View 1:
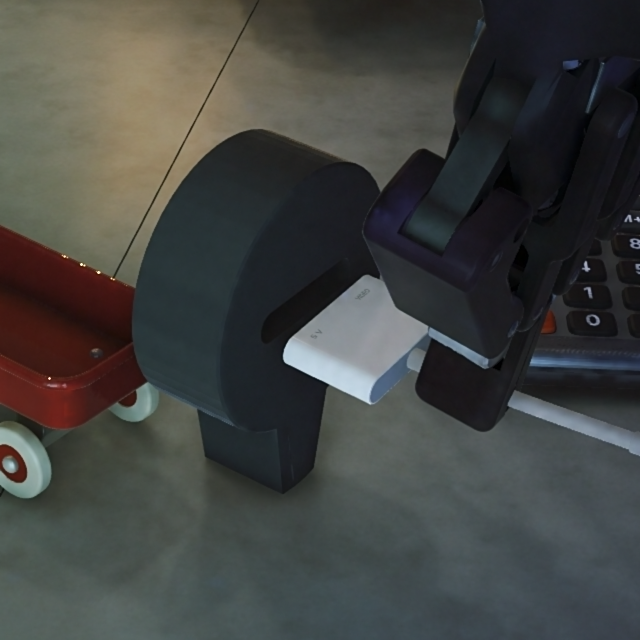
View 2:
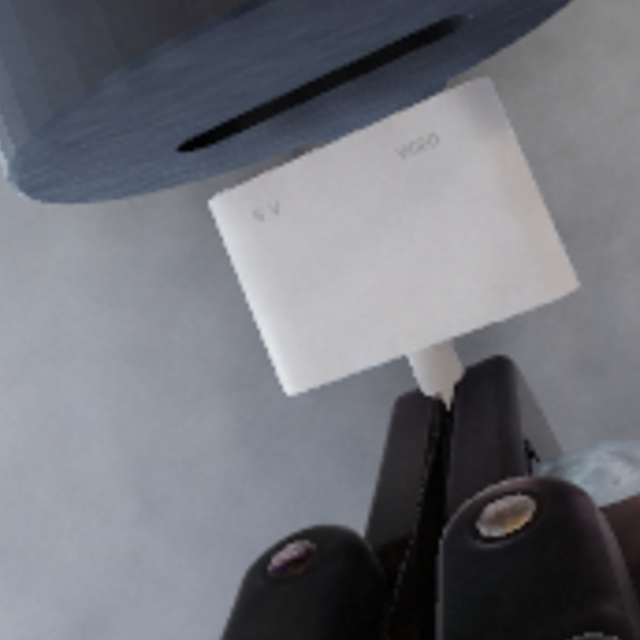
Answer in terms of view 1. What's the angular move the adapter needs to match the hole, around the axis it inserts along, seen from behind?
4 degrees clockwise
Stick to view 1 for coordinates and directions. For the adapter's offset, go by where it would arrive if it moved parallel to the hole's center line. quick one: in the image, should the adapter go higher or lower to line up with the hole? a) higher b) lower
a
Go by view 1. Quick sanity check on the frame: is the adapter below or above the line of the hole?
Below
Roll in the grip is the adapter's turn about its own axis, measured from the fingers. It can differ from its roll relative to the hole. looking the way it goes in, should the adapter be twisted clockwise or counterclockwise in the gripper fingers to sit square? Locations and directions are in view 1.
clockwise
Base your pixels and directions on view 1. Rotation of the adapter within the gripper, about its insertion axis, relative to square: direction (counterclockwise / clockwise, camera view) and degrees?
counterclockwise, 3°
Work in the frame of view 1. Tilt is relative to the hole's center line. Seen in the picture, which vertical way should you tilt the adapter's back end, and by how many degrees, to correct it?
Up, 2°
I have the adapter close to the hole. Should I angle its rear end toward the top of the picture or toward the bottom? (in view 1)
Top
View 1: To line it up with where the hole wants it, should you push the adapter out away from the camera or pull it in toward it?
Pull in
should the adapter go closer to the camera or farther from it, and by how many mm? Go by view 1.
closer to the camera, 1.2 mm
